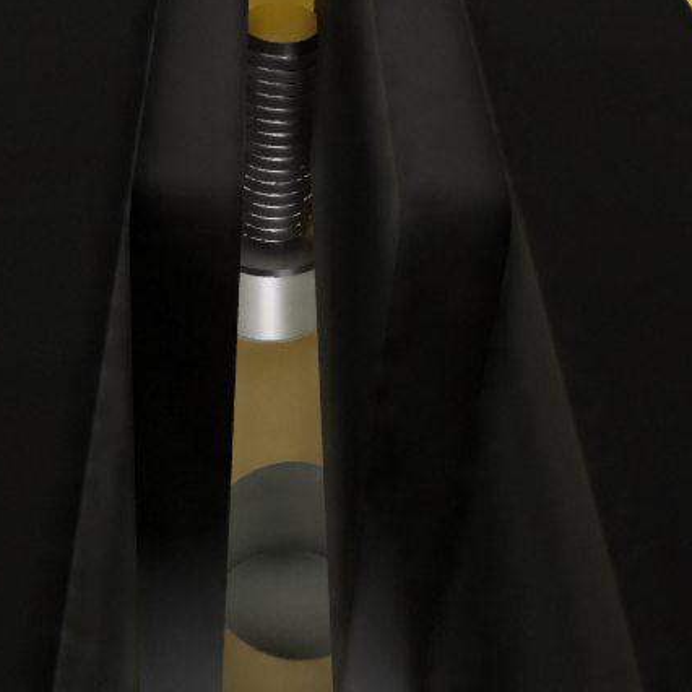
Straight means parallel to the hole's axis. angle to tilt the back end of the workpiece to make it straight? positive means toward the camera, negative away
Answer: +5°

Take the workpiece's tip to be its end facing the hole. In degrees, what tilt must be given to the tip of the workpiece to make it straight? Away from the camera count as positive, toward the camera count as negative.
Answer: +5°

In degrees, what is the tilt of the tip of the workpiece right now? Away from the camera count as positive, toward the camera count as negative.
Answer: -5°

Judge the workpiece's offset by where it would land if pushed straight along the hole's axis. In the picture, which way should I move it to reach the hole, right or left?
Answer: right

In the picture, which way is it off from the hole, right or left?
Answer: left

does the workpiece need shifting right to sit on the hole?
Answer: yes

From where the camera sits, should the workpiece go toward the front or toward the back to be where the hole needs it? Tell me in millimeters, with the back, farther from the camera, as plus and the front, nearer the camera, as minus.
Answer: +0.9 mm

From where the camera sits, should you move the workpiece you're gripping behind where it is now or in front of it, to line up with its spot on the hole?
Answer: Behind
